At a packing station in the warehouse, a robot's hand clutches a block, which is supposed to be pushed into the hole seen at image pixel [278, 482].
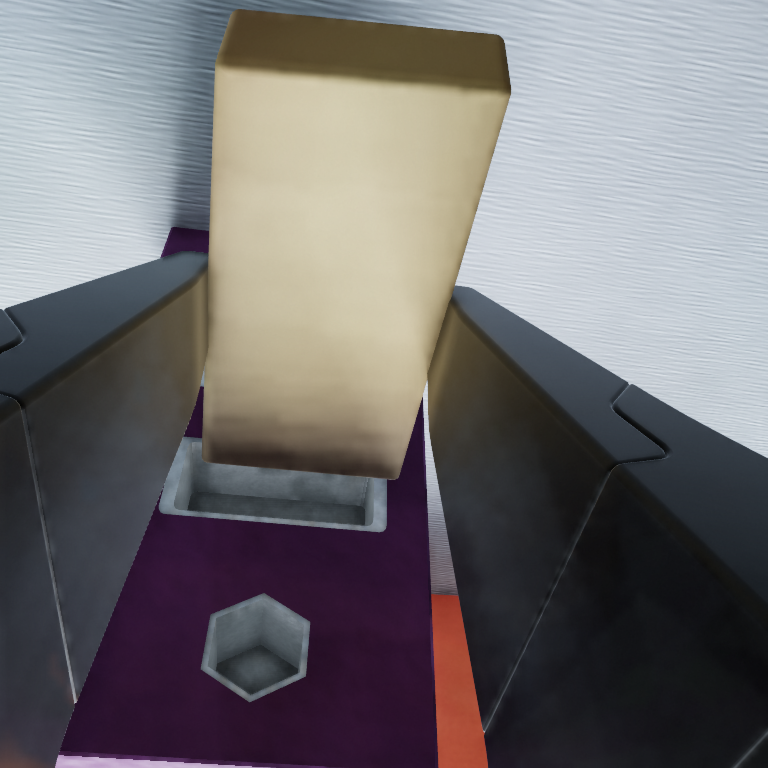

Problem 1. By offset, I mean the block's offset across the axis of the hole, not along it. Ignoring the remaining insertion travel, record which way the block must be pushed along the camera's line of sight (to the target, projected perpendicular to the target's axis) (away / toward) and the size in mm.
Away, 12.1 mm
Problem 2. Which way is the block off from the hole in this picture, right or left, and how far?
Right, 3.9 mm
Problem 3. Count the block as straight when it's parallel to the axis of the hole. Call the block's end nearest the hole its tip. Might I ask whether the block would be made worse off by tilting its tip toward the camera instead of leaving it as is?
No
